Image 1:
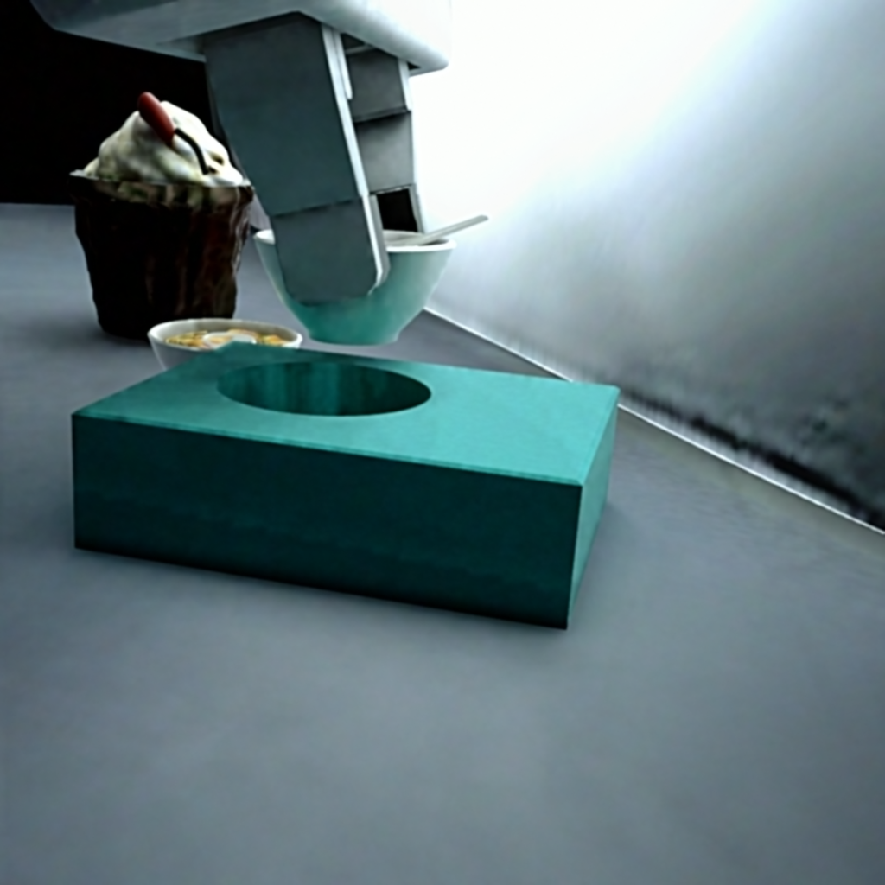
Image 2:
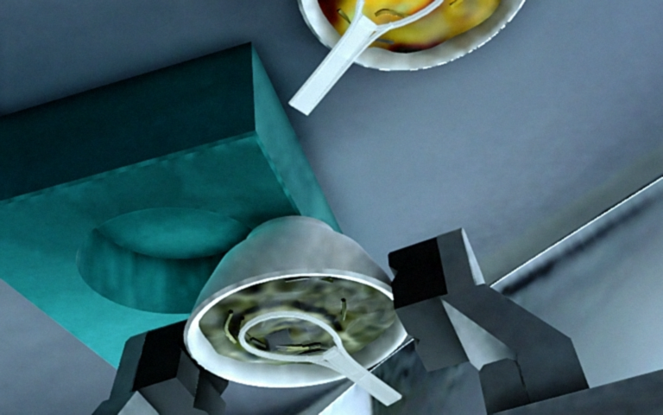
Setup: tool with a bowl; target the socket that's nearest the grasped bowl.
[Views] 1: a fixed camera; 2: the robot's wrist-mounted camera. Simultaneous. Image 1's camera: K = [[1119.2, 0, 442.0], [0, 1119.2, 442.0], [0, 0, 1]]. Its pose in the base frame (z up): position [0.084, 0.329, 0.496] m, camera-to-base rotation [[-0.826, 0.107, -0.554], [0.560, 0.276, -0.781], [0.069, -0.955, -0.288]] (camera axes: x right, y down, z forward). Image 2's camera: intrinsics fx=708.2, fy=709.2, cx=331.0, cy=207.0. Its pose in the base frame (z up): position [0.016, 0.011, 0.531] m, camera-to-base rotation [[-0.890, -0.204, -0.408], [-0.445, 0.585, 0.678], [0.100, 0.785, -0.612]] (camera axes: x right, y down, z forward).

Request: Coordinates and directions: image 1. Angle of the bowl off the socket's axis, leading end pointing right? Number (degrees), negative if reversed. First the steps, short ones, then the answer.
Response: Leading end at (352, 337)
10 mm back along its center line: (353, 292)
If it were straight, that would be at (354, 292)
The difference has a component of 1.1 px left
At about 4.62 px/mm, that's 1.1 / 4.62 = 0.2 mm
Its rear end leans asin(0.2 / 10) = 1° that way, so its leading end points right
=> 1
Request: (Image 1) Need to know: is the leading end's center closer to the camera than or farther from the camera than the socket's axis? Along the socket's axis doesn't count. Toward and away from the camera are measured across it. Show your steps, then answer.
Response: Image 1: leading end at (352, 337), socket at (324, 386)
Image 2: leading end at (291, 245), socket at (176, 266)
Let g be the gap along the axis, d the offset away from image 1's camera, and s the offset to the right in image 1
s ≈ 5.4 mm
In image 1 it looks 11.1 mm out along the axis: 0.97 g + 0.25 d = 11.1
In image 2 it looks 23.3 mm across the axis (right is positive): 0.71 d + 0.7 s = 23.3
Solving: g = 4.4 mm, d = 27.5 mm
=> farther
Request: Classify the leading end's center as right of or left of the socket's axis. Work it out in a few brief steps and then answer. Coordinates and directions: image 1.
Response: Leading end at (352, 337), socket at (324, 386)
Gap along the axis ≈ 4.5 mm
Pushed straight in, it lands at (351, 357)
Its miss has a component of 26.0 px right
Scale that way ≈ 4.81 px/mm
Offset = 26.0 / 4.81 = 5.4 mm
=> right
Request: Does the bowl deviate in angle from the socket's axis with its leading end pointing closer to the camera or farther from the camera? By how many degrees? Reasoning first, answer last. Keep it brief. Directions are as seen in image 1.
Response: Leading end at (352, 337)
10 mm back along its center line: (353, 292)
If it were straight, that would be at (354, 292)
The difference has a component of 0.2 px farther from the camera
At about 0.76 px/mm, that's 0.2 / 0.76 = 0.3 mm
Its rear end leans asin(0.3 / 10) = 2° that way, so its leading end points closer to the camera
=> 2 degrees closer
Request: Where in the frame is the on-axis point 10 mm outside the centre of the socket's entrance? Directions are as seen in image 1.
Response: (326, 337)
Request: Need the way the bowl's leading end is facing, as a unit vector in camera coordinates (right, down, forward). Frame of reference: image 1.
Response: [-0.04, 0.96, 0.27]
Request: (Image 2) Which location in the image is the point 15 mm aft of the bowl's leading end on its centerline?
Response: (296, 306)
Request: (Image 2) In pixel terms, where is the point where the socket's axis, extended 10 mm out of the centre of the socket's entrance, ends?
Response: (174, 305)
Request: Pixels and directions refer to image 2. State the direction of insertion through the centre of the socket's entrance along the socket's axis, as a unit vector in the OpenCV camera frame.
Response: [-0.10, -0.78, 0.61]
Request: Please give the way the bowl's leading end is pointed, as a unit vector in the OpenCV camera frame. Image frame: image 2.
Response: [-0.11, -0.76, 0.64]
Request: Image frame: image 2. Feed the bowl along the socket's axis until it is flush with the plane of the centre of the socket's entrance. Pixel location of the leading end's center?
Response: (289, 228)
